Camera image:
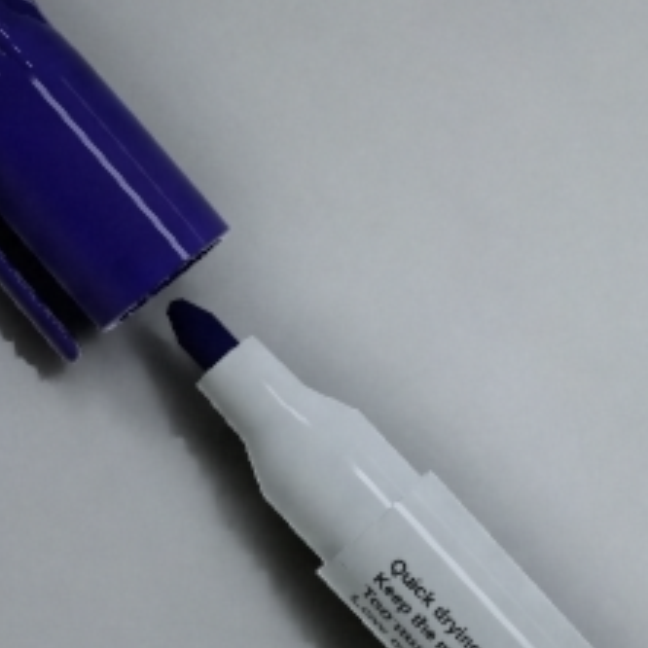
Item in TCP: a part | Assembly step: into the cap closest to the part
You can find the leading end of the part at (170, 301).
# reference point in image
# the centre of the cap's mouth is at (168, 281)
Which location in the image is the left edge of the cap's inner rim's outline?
(113, 325)
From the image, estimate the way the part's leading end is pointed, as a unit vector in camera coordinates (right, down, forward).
[-0.66, -0.74, -0.17]
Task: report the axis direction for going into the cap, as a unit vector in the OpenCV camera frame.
[-0.61, -0.76, -0.24]
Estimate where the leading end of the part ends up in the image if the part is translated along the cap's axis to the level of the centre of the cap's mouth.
(159, 289)
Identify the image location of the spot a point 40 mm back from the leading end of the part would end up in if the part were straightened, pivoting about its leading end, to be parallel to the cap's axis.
(439, 613)
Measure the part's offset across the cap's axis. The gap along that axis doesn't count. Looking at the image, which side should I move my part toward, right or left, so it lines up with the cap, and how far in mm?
Right, 1.1 mm
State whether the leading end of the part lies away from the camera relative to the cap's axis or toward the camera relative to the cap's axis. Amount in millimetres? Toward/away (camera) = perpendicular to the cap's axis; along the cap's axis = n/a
Unclear from this view: probably between 3.0 mm toward and 25.0 mm away. I'd look again from closer, or from another side.
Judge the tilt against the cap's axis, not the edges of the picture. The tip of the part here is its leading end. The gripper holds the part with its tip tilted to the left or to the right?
The tip is tilted to the left.
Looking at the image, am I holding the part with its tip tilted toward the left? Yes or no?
Yes
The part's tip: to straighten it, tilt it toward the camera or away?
Toward, by 5°.
